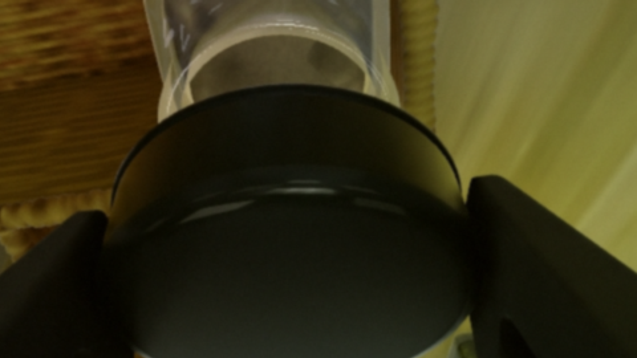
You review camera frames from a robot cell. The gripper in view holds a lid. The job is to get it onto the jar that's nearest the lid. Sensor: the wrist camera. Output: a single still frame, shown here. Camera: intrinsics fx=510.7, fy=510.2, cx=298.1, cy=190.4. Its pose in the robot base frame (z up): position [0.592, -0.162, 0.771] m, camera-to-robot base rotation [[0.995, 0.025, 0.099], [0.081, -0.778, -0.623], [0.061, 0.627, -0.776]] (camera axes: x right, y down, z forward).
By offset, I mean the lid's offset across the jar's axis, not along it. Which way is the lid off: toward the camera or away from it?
Away from the camera, 2 mm.

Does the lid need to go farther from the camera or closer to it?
Closer to the camera, by 2 mm.

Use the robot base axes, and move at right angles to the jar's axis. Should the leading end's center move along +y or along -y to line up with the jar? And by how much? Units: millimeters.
1 mm +y

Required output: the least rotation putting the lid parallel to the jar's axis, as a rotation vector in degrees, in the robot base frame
[-8, 0, 0]

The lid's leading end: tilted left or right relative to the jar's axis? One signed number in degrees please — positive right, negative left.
+1

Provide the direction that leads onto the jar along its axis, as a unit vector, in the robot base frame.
[0.00, 0.00, -1.00]

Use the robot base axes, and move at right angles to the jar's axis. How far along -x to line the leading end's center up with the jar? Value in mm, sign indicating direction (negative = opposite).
0

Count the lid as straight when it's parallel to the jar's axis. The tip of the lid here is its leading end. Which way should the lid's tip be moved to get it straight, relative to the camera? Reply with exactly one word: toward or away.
away

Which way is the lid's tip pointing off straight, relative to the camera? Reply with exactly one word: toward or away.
toward

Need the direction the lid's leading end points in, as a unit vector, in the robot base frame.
[0.00, 0.14, -0.99]
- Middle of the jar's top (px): (281, 136)
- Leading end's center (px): (288, 223)
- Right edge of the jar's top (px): (402, 128)
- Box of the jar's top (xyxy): [156, 14, 403, 225]
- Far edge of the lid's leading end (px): (294, 309)
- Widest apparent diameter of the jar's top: 248 px
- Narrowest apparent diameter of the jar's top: 209 px
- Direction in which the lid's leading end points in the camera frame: [-0.05, -0.73, 0.68]
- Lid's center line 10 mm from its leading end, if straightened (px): (292, 282)
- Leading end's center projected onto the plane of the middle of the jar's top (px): (283, 144)
